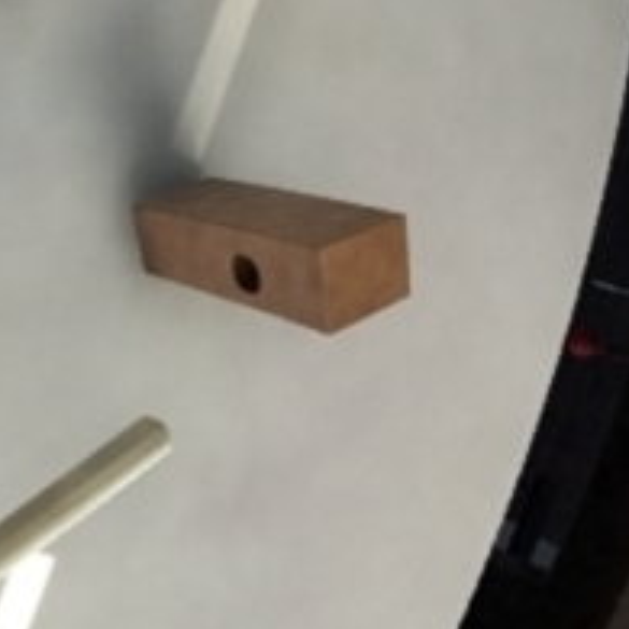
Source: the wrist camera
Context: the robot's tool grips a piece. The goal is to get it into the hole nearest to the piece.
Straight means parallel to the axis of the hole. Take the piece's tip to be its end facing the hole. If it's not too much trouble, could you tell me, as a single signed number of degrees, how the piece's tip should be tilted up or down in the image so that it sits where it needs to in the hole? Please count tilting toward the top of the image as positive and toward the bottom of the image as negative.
-8°
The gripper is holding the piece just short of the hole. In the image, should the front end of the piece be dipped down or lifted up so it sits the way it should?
down
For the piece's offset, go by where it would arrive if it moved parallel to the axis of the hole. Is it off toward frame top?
No
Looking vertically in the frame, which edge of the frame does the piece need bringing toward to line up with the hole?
The top edge
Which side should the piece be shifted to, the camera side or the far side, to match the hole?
The far side, 3.2 mm.
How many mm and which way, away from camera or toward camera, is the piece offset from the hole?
3.2 mm toward the camera.
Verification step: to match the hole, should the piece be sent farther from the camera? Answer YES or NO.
YES
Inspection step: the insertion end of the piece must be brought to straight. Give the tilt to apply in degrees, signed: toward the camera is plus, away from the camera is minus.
4°
